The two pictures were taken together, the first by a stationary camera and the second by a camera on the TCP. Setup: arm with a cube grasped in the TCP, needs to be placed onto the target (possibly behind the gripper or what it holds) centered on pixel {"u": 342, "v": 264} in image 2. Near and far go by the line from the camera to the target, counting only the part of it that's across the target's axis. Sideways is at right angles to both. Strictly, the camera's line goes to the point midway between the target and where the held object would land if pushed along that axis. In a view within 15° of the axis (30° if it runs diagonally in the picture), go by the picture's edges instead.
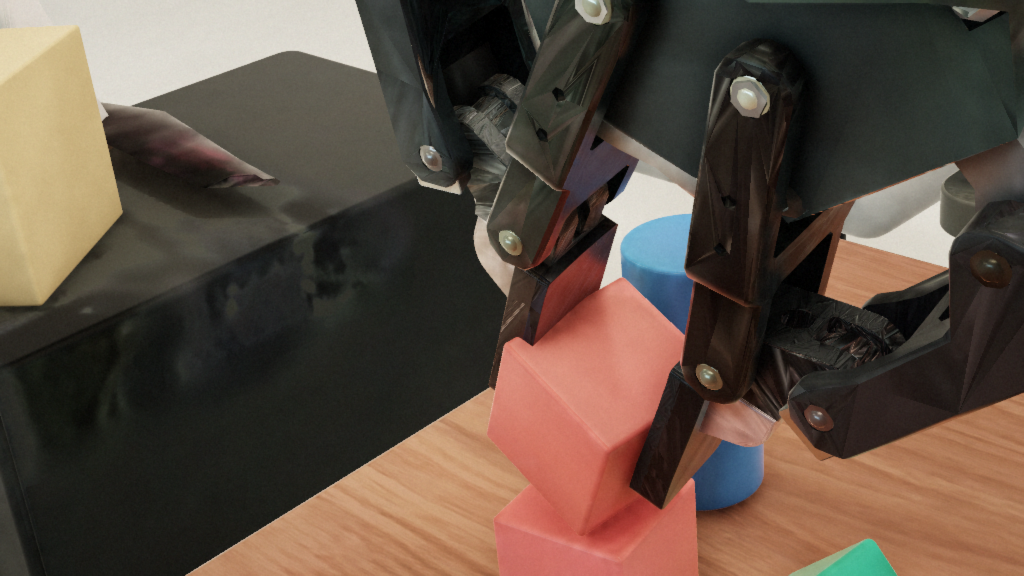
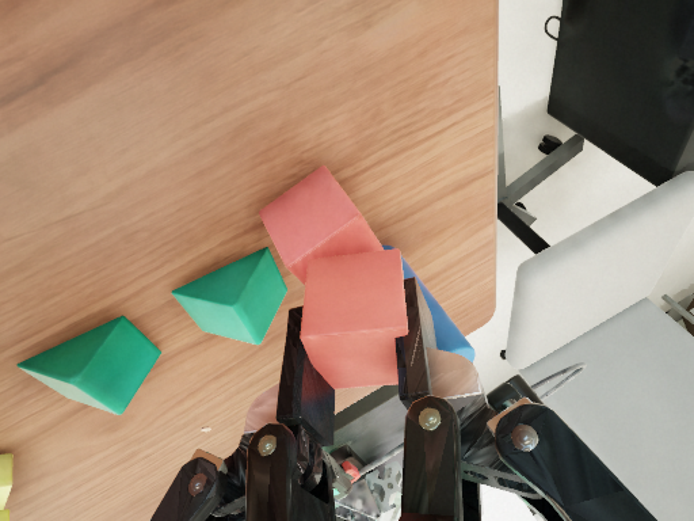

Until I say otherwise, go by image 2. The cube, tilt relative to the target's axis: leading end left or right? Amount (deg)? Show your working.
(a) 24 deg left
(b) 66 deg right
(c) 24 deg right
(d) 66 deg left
Leading end at (360, 283)
20 mm back along its center line: (361, 335)
If it were straight, that would be at (390, 329)
The difference has a component of 26.9 px left
At about 3.36 px/mm, that's 26.9 / 3.36 = 8.0 mm
Its tail end leans asin(8.0 / 20) = 24° that way, so its leading end points right
Answer: c

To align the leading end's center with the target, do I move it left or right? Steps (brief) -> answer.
Leading end at (360, 283), target at (342, 264)
Gap along the axis ≈ 10.0 mm
Pushed straight on, it lands at (347, 263)
Its miss has a component of 4.4 px right
Scale that way ≈ 2.95 px/mm
Offset = 4.4 / 2.95 = 1.5 mm
Answer: Left

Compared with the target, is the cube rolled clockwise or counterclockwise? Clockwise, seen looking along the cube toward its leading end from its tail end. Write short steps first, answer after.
Across its leading end, its midline runs from (317, 288) to (404, 279)
Matched to the target, that would run from (321, 295) to (401, 271)
So it's rolled about 16° clockwise
Answer: Clockwise

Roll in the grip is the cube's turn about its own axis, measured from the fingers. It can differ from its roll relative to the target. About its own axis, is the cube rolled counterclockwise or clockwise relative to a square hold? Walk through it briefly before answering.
Across its leading end, its midline runs from (317, 288) to (404, 279)
Square in the fingers, that would run from (320, 294) to (402, 272)
So it's rolled about 12° clockwise
Answer: Clockwise

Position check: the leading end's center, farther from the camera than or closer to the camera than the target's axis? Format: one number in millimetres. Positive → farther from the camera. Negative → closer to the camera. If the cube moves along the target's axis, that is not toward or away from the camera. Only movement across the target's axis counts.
1.3
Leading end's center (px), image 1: (588, 449)
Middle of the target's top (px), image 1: (594, 497)
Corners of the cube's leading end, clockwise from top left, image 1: (483, 434), (596, 366), (693, 464), (579, 540)
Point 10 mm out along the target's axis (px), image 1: (590, 454)
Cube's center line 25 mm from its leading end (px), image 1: (612, 371)
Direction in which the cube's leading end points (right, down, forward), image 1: [-0.13, 0.65, 0.75]
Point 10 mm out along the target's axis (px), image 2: (355, 284)
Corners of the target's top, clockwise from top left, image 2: (285, 268), (361, 213), (391, 260), (325, 306)
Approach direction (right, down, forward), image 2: [-0.43, -0.66, 0.62]
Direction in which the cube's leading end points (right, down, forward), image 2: [0.00, -0.73, 0.69]
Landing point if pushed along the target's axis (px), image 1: (592, 491)
